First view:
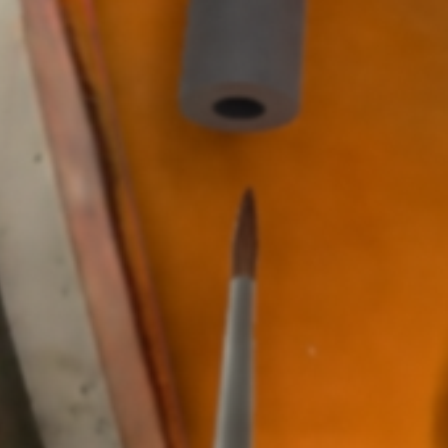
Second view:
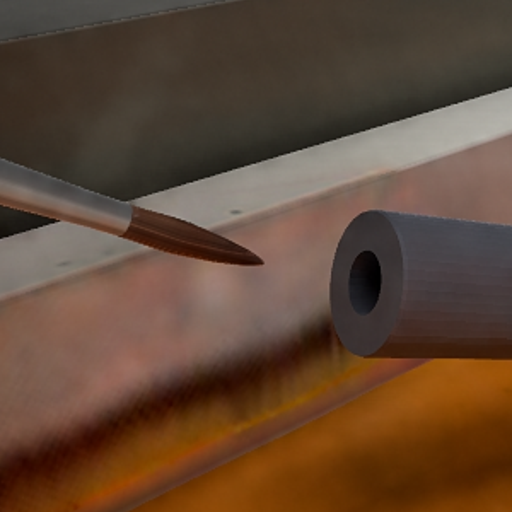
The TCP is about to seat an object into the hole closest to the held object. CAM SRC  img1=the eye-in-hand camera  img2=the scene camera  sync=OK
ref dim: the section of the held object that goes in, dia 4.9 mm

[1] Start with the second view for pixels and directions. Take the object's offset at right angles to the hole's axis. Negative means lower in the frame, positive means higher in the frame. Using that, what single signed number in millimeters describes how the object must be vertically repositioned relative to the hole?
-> -1.7 mm
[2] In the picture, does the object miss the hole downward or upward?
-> It misses upward in the picture.
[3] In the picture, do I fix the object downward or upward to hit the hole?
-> Fix it downward in the picture.
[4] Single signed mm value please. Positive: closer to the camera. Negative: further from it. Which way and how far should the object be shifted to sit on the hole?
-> -4.2
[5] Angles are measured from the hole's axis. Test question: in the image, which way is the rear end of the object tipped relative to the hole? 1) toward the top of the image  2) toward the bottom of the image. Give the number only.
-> 1
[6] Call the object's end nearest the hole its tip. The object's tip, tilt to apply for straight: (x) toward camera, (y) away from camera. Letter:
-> x
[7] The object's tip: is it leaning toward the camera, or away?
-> away
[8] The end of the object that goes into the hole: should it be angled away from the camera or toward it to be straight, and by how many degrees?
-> Toward the camera, 7°
